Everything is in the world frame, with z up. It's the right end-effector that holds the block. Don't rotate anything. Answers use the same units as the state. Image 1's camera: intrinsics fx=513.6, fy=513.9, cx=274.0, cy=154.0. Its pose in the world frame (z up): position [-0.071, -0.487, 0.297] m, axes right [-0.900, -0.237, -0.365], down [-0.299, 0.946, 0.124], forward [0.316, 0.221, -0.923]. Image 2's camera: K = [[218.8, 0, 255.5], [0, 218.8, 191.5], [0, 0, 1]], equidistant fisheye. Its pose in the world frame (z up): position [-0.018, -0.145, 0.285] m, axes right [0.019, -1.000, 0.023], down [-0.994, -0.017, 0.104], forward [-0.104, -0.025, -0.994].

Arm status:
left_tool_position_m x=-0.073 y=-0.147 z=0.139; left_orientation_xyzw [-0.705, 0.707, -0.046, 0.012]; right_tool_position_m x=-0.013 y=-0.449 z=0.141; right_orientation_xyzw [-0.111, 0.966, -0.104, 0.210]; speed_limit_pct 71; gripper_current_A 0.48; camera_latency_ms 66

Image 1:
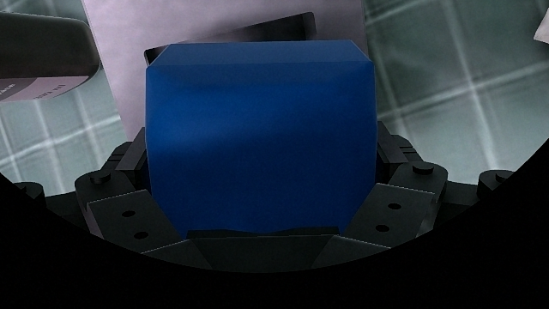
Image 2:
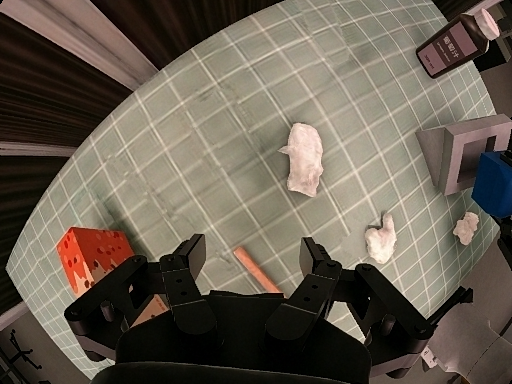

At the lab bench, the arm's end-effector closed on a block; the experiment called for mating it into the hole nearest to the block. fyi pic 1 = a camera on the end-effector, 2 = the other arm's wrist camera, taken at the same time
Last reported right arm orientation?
[-0.111, 0.966, -0.104, 0.210]
